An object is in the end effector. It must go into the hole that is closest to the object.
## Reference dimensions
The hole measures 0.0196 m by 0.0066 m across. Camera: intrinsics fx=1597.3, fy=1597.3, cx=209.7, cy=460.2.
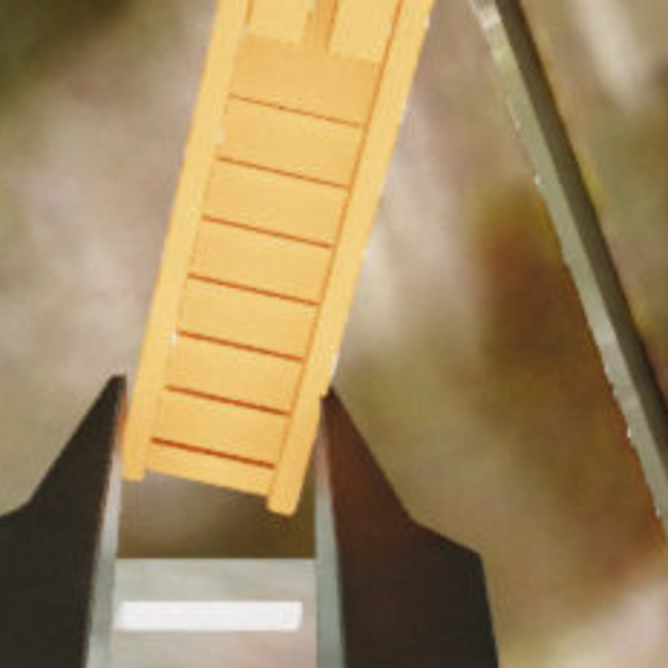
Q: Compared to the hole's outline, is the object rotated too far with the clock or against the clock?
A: against

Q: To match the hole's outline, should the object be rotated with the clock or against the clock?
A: with

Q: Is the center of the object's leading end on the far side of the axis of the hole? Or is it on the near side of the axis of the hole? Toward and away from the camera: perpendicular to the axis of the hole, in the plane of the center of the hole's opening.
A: Far side

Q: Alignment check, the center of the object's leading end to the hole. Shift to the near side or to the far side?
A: Near side

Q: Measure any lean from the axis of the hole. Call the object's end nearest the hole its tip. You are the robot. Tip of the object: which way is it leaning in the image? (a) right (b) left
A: b

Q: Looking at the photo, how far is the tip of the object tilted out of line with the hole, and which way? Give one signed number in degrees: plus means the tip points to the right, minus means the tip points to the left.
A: -15°

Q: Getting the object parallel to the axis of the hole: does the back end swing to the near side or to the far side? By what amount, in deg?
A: 4° to the far side

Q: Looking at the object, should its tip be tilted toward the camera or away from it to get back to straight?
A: toward

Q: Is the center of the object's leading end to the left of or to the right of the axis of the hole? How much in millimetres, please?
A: 0.4 mm right

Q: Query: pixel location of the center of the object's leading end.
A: (204, 486)

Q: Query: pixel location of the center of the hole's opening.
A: (208, 615)

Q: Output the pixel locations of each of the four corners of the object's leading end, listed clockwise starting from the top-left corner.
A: (118, 455), (293, 494), (293, 518), (113, 478)

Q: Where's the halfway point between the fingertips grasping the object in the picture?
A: (220, 391)

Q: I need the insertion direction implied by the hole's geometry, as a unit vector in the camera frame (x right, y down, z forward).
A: [0.05, 0.94, 0.35]

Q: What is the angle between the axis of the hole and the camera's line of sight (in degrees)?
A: 64

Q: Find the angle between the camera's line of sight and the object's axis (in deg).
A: 66

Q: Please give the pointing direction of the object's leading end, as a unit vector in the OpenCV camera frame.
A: [-0.22, 0.89, 0.40]

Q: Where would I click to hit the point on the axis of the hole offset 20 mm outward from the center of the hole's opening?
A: (198, 438)

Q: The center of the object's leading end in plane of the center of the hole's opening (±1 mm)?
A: No

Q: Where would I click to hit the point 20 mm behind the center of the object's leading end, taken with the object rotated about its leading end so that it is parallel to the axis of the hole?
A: (194, 300)

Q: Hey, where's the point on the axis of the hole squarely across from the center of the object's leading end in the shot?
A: (201, 494)
